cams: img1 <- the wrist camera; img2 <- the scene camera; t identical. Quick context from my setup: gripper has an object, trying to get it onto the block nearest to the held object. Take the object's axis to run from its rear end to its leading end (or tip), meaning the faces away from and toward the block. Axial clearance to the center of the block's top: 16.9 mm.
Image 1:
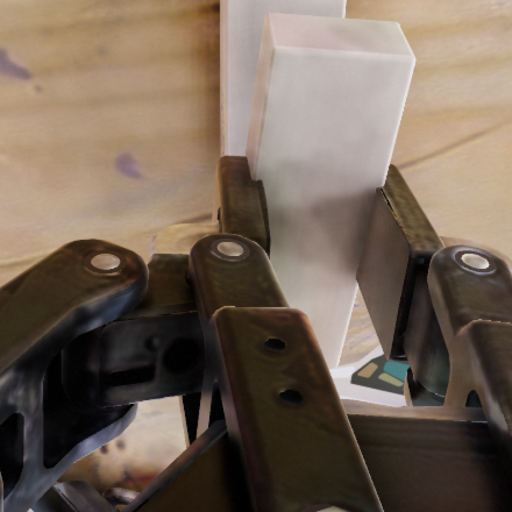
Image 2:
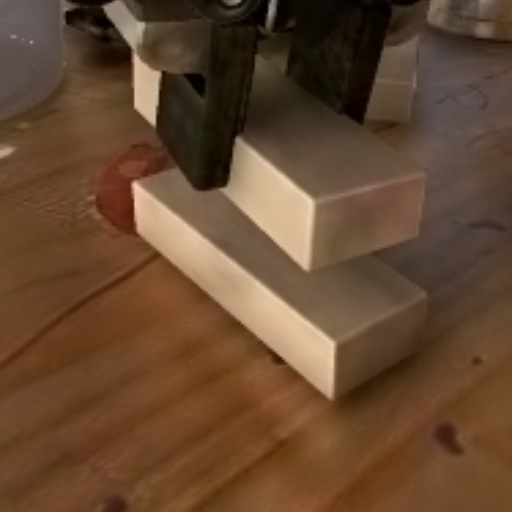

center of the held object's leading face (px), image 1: (300, 183)
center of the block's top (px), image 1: (280, 139)
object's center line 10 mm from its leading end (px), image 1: (306, 213)
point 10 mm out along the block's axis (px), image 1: (287, 164)
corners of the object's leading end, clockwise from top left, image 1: (265, 10), (399, 20), (328, 319), (222, 313)
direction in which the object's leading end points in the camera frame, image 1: [0.01, -0.54, 0.84]
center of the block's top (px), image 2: (270, 232)
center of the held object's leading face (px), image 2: (264, 167)
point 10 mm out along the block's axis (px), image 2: (270, 193)
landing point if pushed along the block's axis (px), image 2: (264, 235)
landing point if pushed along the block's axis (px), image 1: (288, 138)
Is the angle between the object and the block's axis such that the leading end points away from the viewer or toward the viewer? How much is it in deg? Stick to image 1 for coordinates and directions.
away, 1°
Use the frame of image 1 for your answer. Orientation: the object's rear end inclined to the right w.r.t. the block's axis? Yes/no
no
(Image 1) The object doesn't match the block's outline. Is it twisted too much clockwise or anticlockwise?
clockwise
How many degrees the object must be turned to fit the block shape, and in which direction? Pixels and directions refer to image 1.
6° counterclockwise
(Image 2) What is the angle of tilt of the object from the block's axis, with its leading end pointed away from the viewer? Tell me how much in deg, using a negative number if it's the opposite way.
-1
